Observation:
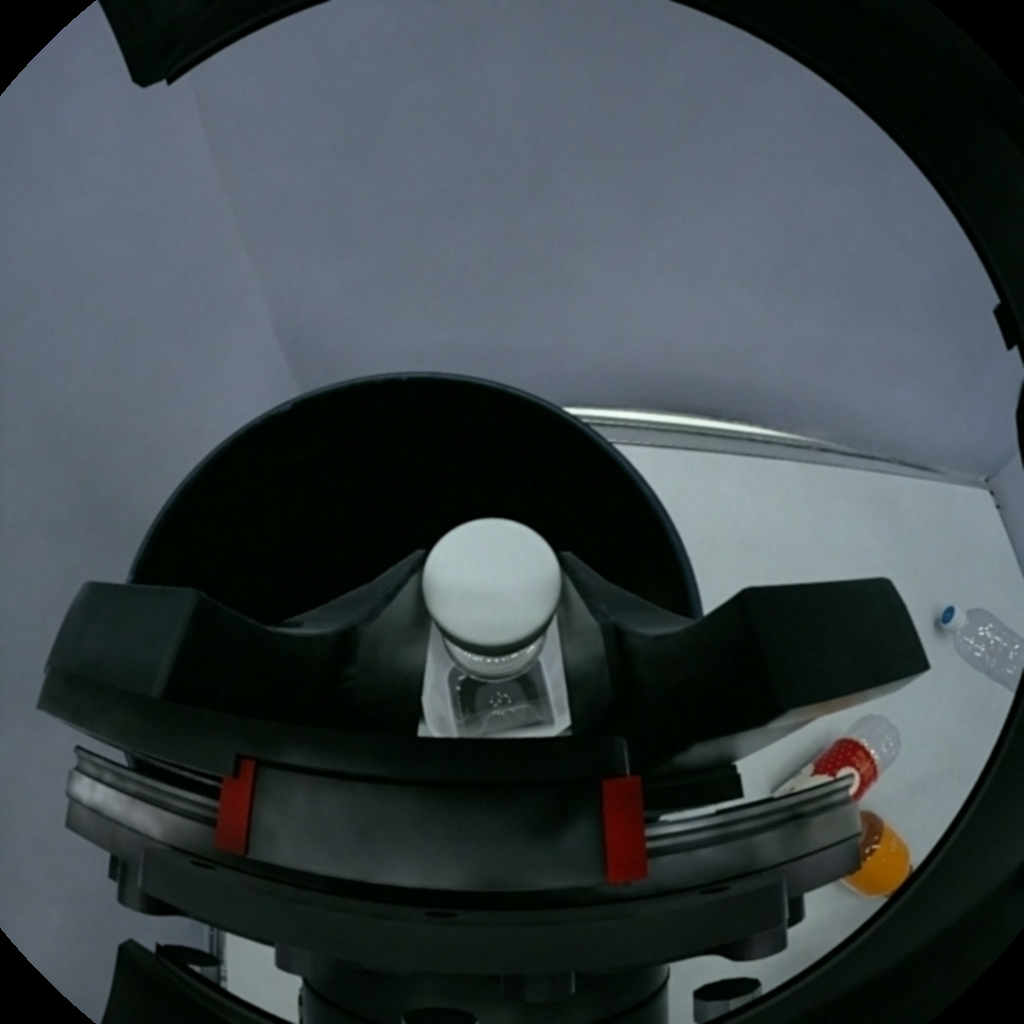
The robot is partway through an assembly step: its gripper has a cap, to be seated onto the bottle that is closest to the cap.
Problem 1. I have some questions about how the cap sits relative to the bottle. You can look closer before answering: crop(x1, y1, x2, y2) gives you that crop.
crop(390, 500, 590, 700)
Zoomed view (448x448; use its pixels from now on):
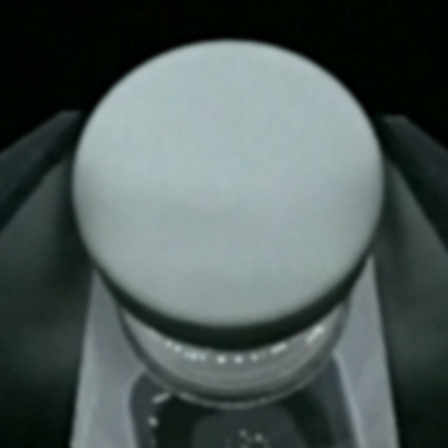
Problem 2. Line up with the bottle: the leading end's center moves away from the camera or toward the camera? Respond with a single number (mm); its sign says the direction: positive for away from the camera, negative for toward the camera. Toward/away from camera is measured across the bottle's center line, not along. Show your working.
Leading end at [230, 209], bottle at [228, 256]
Gap along the axis ≈ 23.6 mm
Pushed straight on, it lands at [234, 265]
Its miss has a component of 9.3 px toward the camera
Scale that way ≈ 5.99 px/mm
Offset = 9.3 / 5.99 = 1.6 mm
=> 1.6
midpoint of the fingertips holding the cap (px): [229, 103]
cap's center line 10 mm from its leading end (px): [227, 180]
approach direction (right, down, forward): [-0.01, 0.53, 0.85]
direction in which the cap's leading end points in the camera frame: [-0.01, 0.53, 0.85]
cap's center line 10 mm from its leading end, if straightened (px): [227, 180]
